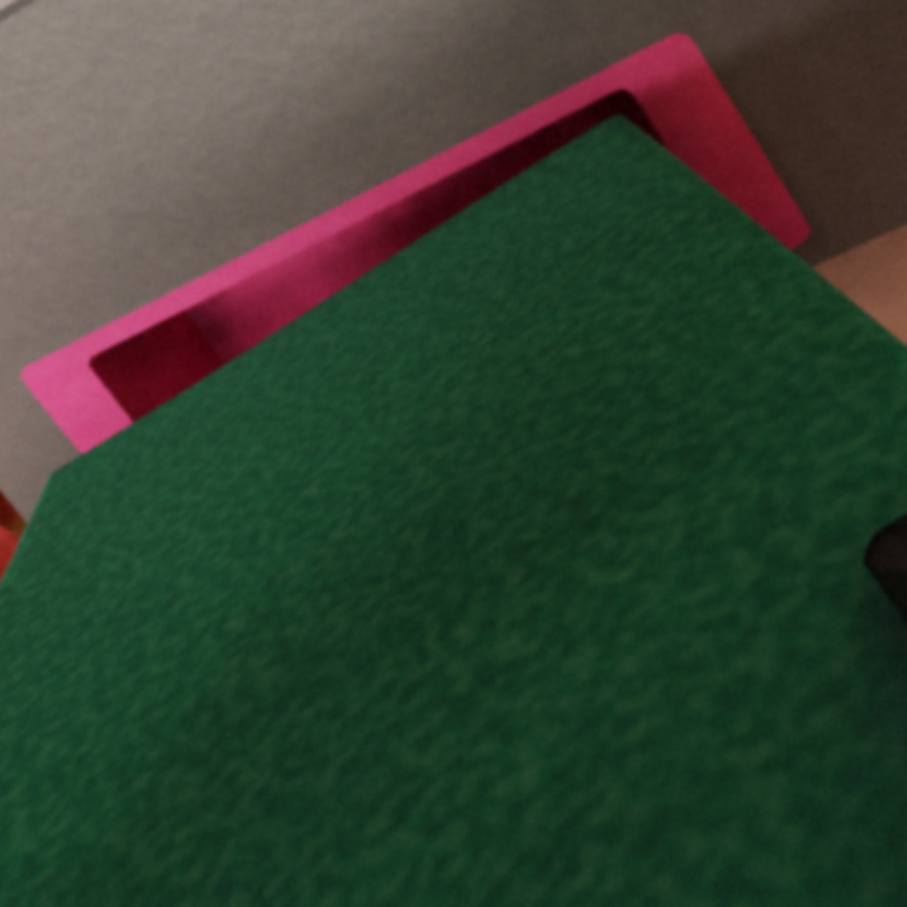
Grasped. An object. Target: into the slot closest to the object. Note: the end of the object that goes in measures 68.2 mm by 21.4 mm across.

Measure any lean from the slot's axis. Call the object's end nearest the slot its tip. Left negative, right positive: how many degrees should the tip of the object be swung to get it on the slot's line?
5.9°

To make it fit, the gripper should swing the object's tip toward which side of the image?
Right

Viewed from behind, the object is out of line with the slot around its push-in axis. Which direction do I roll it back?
Clockwise

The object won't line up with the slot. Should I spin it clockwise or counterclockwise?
Spin it 2.3° clockwise.

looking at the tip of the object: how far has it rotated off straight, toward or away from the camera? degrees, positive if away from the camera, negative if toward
+11.7°

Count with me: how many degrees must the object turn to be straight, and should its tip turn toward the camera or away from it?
11.7 degrees, toward the camera.

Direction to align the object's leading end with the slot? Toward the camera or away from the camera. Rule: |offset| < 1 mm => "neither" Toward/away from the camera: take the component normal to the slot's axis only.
neither
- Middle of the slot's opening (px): [397, 308]
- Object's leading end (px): [393, 371]
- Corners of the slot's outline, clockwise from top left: [84, 360], [634, 76], [733, 251], [195, 505]
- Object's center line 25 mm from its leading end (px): [407, 483]
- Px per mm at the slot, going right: 9.2
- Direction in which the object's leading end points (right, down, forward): [-0.06, -0.19, 0.98]
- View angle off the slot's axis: 29.5 degrees
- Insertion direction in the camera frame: [0.07, -0.37, 0.93]

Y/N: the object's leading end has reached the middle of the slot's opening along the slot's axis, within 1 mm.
No
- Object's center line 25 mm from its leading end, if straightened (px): [366, 533]
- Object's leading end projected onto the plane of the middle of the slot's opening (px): [404, 305]
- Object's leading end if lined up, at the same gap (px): [386, 373]
